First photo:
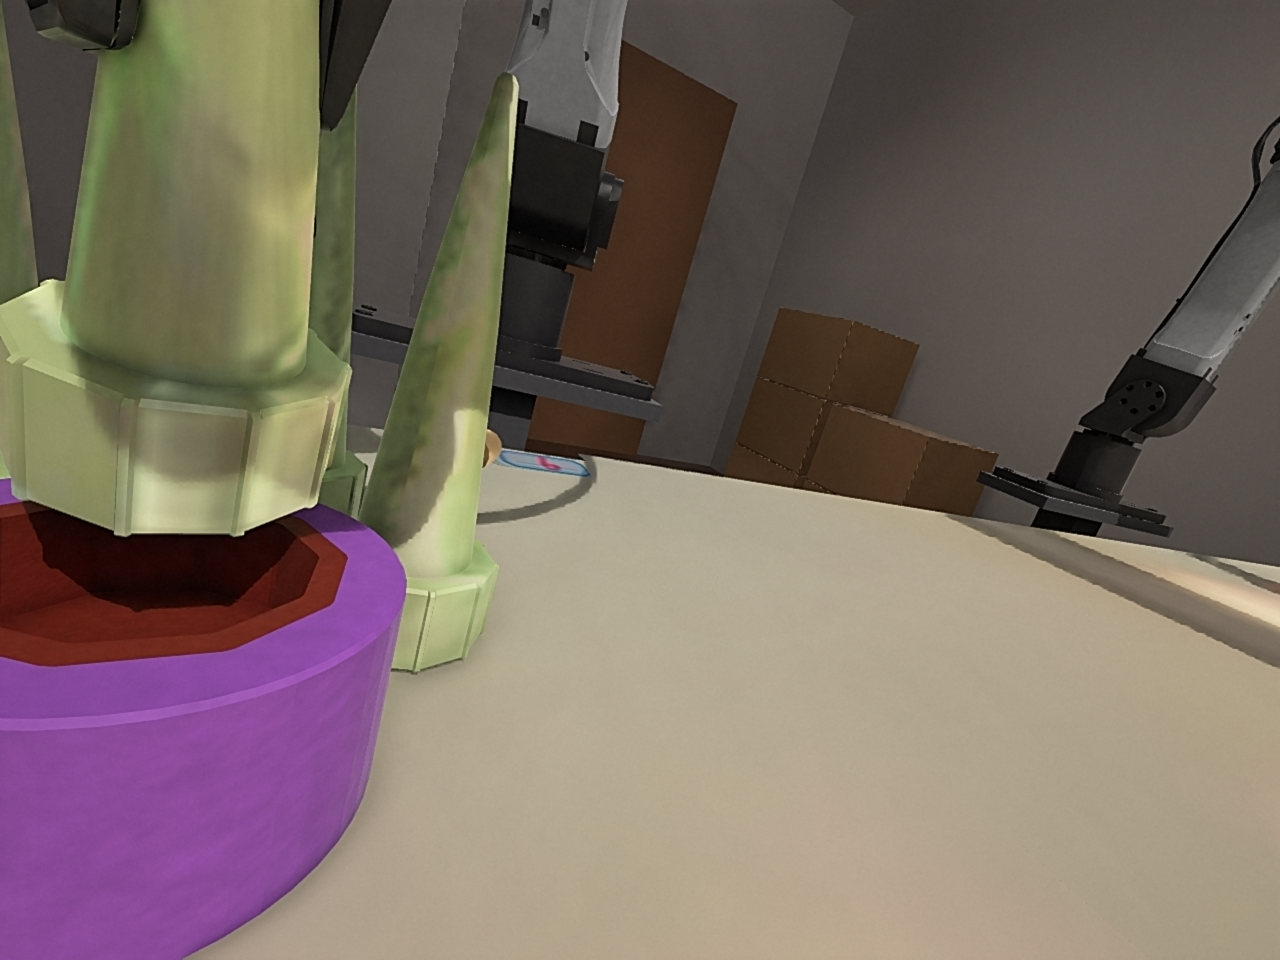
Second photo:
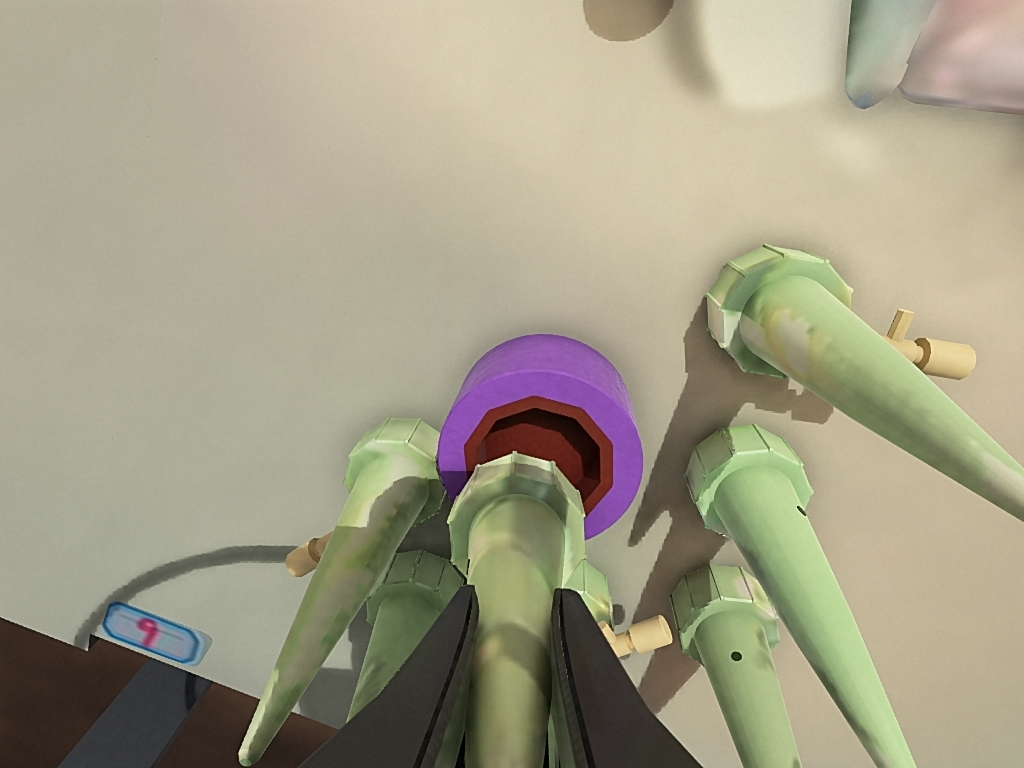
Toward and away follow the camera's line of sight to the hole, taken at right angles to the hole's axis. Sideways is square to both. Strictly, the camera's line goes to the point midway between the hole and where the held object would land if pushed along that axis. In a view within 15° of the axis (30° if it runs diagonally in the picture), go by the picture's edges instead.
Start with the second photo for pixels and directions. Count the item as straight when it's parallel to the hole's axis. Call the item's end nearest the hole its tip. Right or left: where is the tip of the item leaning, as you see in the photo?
left
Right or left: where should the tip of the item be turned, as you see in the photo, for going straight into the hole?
right
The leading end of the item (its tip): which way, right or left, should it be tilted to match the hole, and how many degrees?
Right, 2°
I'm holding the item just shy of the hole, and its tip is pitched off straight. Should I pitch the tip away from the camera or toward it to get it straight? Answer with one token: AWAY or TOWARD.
TOWARD
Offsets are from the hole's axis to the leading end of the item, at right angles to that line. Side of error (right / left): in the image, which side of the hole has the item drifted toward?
Left
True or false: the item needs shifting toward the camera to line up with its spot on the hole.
True
